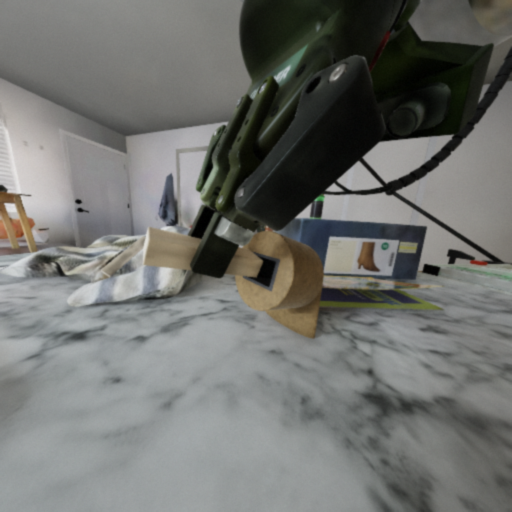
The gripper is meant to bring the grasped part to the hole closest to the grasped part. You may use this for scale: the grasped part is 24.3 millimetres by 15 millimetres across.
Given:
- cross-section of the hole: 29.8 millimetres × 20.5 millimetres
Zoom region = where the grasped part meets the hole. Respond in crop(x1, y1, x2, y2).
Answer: crop(130, 160, 310, 340)
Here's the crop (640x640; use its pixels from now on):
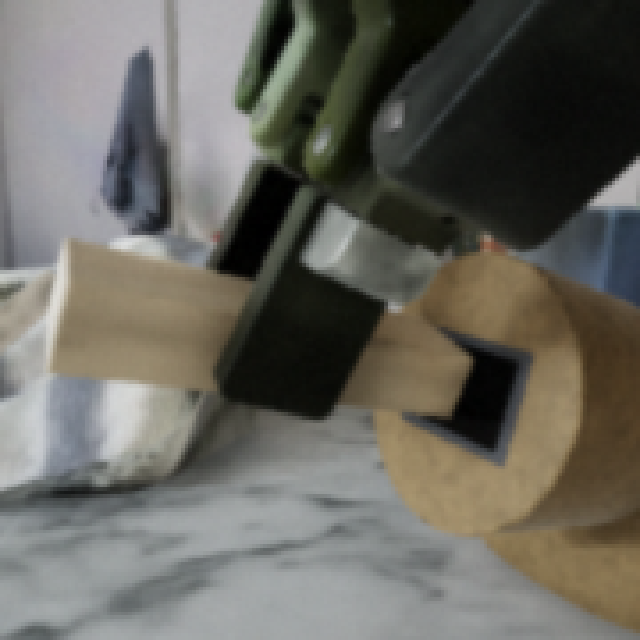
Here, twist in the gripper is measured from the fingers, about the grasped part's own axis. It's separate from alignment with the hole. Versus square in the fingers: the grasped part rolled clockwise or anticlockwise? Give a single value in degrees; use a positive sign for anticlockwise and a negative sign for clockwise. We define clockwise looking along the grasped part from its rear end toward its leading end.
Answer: -0.3
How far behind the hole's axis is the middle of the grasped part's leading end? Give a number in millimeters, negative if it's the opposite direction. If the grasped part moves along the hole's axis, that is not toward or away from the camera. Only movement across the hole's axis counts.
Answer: 5.6
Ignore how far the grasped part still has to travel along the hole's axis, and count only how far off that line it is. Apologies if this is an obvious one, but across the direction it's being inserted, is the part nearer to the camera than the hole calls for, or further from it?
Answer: further
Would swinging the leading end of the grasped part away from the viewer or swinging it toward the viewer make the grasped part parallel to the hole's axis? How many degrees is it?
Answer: 7.4 degrees away
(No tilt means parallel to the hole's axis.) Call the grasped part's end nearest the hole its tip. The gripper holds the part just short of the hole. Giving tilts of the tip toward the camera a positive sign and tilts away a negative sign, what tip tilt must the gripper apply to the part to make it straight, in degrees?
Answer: -7.4°
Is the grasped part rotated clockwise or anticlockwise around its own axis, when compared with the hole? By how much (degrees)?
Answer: 13.3 degrees clockwise
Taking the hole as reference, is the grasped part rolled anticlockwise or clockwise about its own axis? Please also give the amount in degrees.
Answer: 13.3 degrees clockwise
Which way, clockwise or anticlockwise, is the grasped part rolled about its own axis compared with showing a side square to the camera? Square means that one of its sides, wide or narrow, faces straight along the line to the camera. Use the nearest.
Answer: Clockwise
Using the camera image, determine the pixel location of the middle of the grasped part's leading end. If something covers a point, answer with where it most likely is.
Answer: (437, 365)
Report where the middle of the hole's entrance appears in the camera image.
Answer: (460, 388)
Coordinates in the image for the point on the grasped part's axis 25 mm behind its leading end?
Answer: (343, 349)
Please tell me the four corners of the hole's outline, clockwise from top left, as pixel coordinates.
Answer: (430, 333), (519, 361), (495, 452), (410, 412)
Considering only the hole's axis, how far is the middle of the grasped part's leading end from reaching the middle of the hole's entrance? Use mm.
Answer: 3.3 mm
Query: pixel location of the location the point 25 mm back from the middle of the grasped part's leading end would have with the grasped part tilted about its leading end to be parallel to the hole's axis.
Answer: (350, 350)
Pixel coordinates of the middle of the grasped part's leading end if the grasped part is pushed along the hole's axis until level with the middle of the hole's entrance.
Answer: (447, 367)
